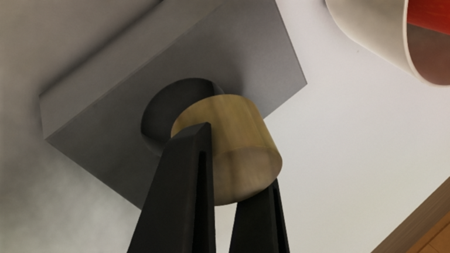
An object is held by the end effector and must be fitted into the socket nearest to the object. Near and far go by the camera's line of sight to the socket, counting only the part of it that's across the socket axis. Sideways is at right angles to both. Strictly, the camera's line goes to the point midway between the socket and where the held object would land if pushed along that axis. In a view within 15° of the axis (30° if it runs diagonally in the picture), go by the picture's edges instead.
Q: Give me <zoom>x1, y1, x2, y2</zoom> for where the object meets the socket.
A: <zoom>120, 10, 310, 200</zoom>
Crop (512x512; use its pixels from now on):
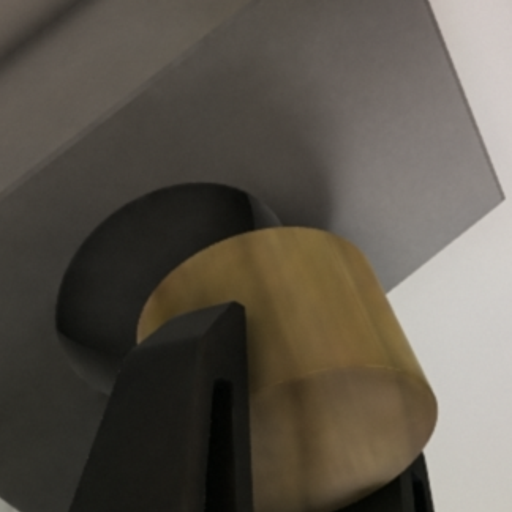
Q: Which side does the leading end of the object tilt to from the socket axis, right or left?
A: right
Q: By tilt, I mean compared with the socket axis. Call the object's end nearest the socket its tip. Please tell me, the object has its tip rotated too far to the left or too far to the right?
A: Too far to the right.
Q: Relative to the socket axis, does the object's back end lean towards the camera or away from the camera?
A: away
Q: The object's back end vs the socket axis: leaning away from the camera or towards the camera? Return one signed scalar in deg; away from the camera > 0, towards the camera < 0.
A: 8
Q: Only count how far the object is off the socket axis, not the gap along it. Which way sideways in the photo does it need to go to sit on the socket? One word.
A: left
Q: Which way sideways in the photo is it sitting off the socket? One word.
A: right
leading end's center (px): (258, 316)
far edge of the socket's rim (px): (239, 369)
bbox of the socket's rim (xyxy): [55, 182, 293, 401]
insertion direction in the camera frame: [-0.45, -0.51, 0.73]
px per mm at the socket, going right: 7.4
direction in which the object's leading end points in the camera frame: [-0.28, -0.73, 0.62]
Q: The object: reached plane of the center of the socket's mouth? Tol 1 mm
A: no
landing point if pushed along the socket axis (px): (221, 271)
